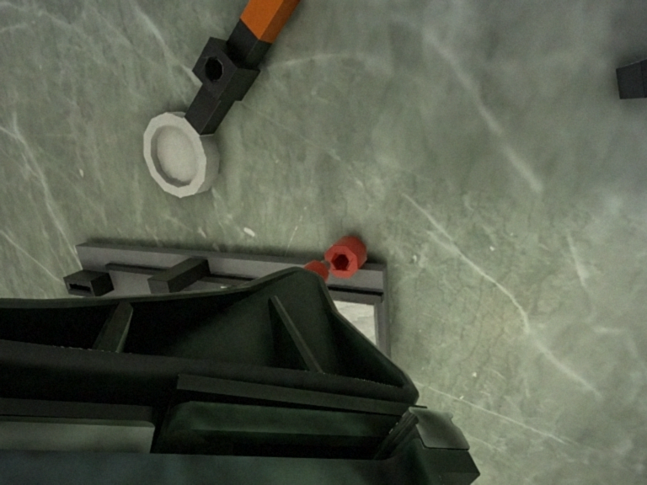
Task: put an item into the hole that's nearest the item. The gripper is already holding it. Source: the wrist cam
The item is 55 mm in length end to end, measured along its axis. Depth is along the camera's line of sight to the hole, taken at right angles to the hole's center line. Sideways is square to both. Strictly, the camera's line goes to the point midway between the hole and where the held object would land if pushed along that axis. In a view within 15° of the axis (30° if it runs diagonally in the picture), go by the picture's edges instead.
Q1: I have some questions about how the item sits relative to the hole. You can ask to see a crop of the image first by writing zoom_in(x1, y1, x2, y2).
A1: zoom_in(270, 210, 370, 310)
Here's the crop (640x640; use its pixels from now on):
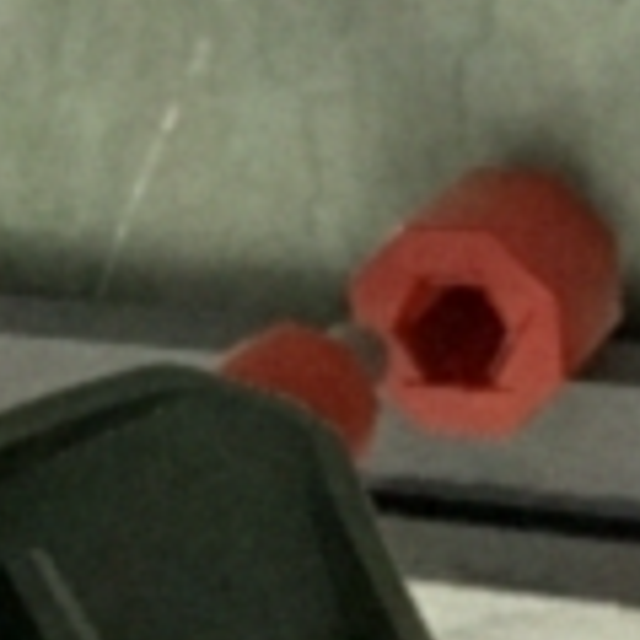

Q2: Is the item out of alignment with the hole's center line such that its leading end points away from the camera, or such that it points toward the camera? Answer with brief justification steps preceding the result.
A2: If it were straight, the item would be seen about 34° from end-on
It's seen about 29° from end-on
Its tail end leans 34 - 29 = 5° toward the camera, so its leading end points away from the camera
Final answer: Away

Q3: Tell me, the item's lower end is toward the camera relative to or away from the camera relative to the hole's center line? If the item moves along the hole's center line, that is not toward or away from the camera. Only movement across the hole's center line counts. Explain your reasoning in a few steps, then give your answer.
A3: Leading end at (368, 347), hole at (454, 333)
Gap along the axis ≈ 5.3 mm
Pushed straight in, it lands at (395, 323)
Its miss has a component of 35.9 px away from the camera
Scale that way ≈ 10.5 px/mm
Offset = 35.9 / 10.5 = 3.4 mm
Final answer: Away
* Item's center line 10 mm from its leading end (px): (318, 390)
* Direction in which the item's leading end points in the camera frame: [0.39, -0.26, 0.88]
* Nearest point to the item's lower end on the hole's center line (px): (429, 358)
